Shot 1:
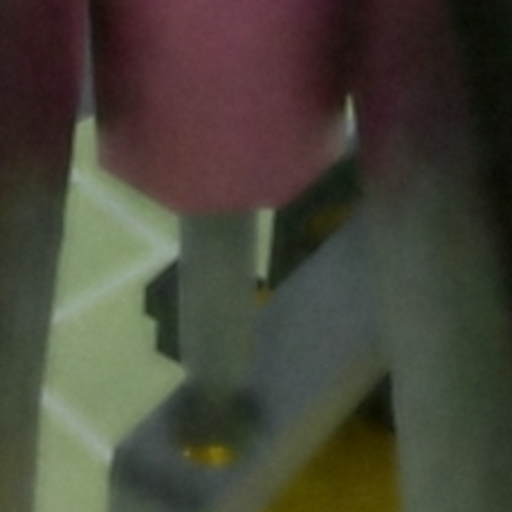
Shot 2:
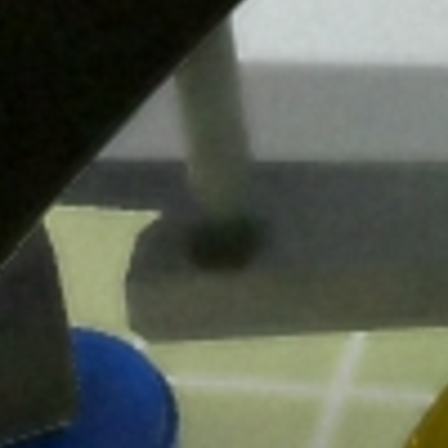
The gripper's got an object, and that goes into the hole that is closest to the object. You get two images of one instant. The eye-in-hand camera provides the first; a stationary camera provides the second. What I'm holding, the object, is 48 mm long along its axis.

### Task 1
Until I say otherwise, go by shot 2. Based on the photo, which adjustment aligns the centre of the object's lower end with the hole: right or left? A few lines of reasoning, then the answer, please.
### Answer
Lower end at (230, 220), hole at (224, 242)
Gap along the axis ≈ 2.0 mm
Pushed straight in, it lands at (231, 239)
Its miss has a component of 7.5 px right
Scale that way ≈ 11.94 px/mm
Offset = 7.5 / 11.94 = 0.6 mm
=> left
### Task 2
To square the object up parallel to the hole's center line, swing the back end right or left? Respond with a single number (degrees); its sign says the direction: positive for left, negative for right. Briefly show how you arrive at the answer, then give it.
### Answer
Lower end at (230, 220)
10 mm back along its center line: (214, 123)
If it were straight, that would be at (225, 122)
The difference has a component of 11.2 px left
At about 12.3 px/mm, that's 11.2 / 12.3 = 0.9 mm
Its back end leans asin(0.9 / 10) = 5° that way, so its lower end points right
=> -5
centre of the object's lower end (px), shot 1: (217, 397)
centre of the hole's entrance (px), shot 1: (214, 423)
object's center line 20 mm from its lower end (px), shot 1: (217, 198)
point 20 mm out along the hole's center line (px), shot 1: (232, 214)
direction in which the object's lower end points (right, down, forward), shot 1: [-0.04, 0.77, 0.64]
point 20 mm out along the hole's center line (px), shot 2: (213, 43)
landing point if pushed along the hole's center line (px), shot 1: (215, 416)
